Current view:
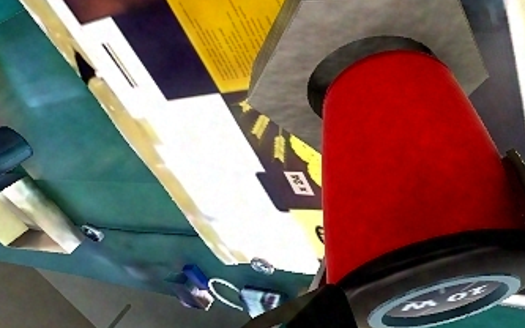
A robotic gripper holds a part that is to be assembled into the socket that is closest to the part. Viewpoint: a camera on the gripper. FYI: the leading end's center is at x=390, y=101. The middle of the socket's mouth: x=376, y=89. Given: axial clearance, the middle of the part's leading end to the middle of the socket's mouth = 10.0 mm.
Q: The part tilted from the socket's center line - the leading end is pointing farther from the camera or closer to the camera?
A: Farther
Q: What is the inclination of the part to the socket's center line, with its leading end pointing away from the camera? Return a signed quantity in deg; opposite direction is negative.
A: 3.4
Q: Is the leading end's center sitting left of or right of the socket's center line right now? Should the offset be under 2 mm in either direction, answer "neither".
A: Right
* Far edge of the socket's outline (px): x=386, y=126
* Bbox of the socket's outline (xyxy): [307, 35, 441, 130]
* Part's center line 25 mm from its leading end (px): x=400, y=139
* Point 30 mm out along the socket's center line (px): x=387, y=133
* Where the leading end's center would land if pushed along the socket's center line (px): x=386, y=87
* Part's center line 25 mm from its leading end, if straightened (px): x=401, y=140
